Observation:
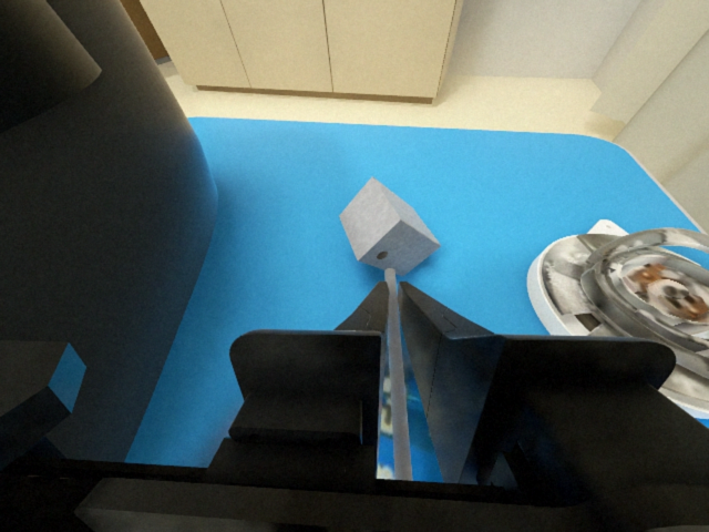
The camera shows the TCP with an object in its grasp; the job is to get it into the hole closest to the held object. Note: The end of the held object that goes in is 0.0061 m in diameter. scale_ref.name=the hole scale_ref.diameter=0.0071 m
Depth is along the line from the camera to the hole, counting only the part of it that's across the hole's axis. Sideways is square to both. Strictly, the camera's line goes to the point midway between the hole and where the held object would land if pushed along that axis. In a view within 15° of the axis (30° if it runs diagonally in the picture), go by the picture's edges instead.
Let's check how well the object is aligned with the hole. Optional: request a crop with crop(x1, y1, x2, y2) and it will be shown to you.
crop(330, 200, 450, 320)
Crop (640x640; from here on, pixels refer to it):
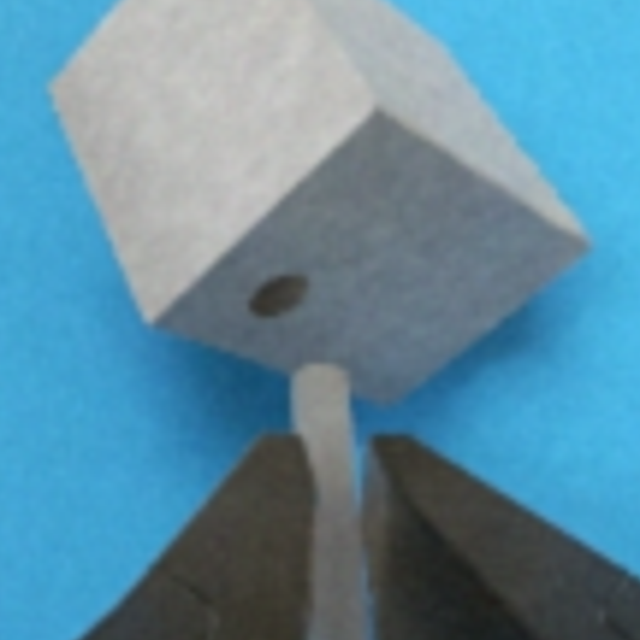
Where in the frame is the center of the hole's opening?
(279, 296)
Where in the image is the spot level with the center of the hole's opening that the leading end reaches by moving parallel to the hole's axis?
(287, 315)
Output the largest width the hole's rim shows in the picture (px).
66 px
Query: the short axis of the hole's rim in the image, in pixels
36 px
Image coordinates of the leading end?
(319, 376)
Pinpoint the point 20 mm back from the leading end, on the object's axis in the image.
(331, 545)
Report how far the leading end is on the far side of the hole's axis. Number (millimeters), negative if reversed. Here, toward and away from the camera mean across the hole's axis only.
4
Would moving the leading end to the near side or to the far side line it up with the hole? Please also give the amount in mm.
near side, 4 mm
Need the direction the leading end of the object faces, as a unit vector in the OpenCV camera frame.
[0.03, -0.82, 0.57]
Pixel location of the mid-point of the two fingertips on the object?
(322, 485)
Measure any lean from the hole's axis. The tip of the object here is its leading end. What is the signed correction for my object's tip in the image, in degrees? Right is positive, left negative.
-19°
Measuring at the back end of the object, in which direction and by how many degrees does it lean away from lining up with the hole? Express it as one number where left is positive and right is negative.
+19°
